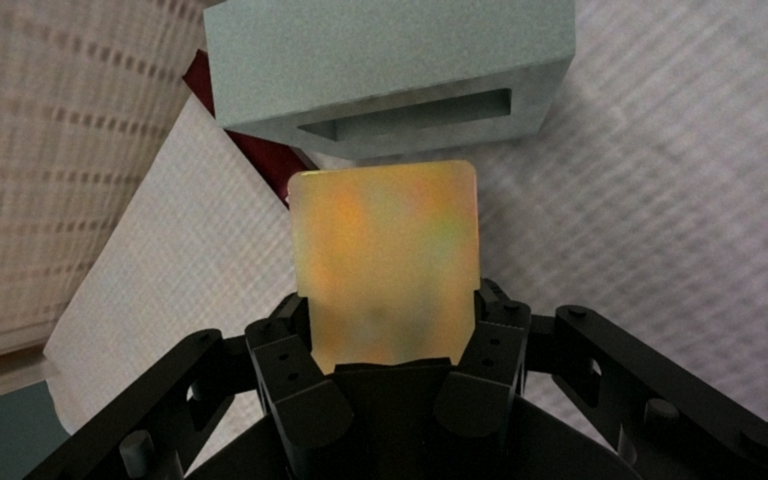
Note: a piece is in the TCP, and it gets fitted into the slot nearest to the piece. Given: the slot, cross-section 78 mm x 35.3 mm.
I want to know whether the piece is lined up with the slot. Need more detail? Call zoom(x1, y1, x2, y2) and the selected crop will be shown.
zoom(170, 0, 640, 470)
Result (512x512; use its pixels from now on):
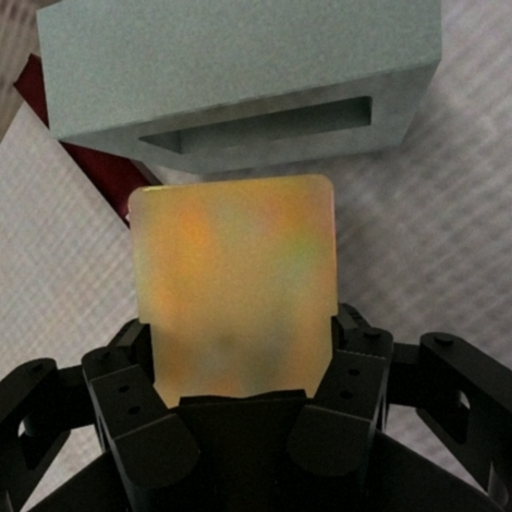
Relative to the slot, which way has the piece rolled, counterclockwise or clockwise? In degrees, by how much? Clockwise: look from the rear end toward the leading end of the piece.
16 degrees clockwise
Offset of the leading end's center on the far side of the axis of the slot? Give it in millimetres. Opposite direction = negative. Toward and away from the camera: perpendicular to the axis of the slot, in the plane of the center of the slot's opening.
9
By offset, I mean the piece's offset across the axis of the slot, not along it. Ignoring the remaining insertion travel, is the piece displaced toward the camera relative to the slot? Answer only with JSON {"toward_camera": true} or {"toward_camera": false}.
{"toward_camera": false}
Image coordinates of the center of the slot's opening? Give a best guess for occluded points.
(254, 131)
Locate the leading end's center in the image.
(230, 184)
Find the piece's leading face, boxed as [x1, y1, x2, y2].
[132, 172, 325, 193]
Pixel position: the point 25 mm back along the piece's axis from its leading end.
(234, 248)
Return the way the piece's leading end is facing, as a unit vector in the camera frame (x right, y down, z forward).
[-0.07, -0.99, -0.11]
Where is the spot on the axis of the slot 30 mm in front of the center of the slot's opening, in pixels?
(260, 215)
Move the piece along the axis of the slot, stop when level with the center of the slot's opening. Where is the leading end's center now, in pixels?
(227, 140)
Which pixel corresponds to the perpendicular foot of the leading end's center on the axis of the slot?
(258, 179)
